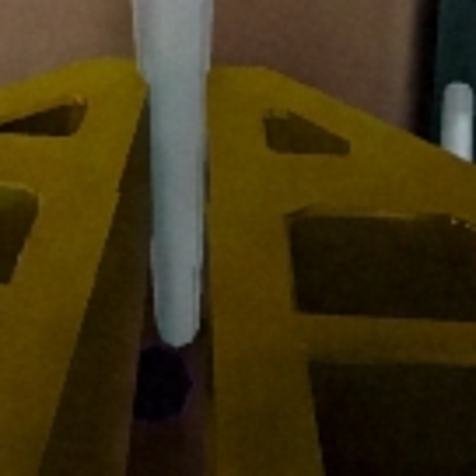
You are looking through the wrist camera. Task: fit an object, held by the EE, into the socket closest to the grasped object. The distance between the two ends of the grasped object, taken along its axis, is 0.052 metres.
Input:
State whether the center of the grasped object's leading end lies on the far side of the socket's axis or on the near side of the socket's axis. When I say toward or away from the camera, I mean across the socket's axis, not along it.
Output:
far side
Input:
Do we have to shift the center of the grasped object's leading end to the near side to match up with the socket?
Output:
yes
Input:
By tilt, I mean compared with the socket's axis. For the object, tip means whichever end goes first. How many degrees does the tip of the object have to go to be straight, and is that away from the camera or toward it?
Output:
5.2°, toward the camera
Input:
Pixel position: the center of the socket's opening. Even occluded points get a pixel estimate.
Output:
(152, 383)
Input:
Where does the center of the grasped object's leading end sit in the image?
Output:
(177, 331)
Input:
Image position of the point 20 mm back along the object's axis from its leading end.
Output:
(175, 185)
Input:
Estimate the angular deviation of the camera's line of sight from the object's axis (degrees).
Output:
28.7
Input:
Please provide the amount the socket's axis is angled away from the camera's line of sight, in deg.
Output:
32.0
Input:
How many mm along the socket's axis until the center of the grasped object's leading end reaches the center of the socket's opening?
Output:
1.0 mm
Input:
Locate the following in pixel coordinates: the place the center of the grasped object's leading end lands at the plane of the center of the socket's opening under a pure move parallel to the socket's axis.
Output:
(177, 338)
